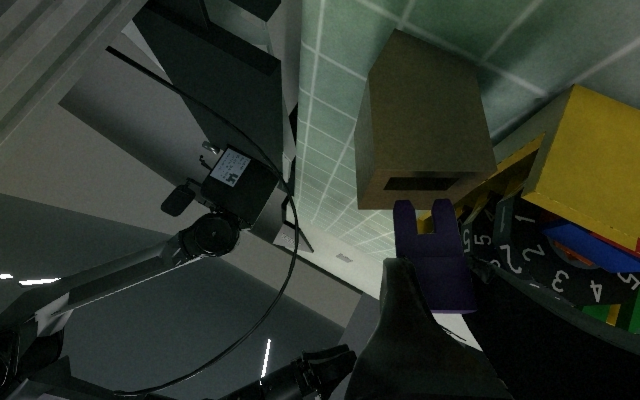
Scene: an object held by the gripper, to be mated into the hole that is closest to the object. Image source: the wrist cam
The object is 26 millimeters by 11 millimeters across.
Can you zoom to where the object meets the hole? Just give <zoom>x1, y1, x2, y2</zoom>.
<zoom>330, 130, 550, 350</zoom>
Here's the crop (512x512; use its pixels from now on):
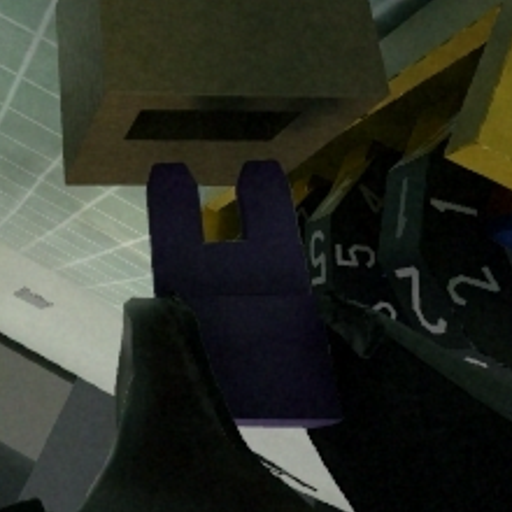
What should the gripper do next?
Swing the object's tail end 6.0° away from the camera, pivoting on its leading end. Twist it 8.9° clockwise, as seen from its tail end. Shift the object 6.4 mm towards the camera. Then slide it straight in.
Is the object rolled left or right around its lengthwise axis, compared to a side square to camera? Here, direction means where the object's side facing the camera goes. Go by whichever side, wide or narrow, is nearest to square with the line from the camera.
right
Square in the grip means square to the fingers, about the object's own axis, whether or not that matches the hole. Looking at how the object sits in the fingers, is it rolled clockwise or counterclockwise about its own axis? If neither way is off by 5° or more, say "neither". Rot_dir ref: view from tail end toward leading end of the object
counterclockwise
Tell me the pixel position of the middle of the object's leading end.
[213, 163]
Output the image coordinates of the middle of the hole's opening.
[209, 126]
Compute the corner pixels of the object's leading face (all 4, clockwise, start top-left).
[150, 161], [281, 157], [275, 166], [148, 170]
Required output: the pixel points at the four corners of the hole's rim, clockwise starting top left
[140, 109], [303, 110], [270, 141], [122, 140]
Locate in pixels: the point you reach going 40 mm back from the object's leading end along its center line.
[242, 379]
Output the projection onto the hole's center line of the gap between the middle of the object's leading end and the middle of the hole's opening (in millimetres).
5.2 mm
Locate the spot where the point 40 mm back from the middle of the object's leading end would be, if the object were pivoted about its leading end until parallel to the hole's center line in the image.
[241, 381]
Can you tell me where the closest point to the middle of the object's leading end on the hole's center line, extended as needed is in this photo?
[212, 152]
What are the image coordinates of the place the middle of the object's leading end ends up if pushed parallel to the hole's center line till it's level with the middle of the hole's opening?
[210, 138]
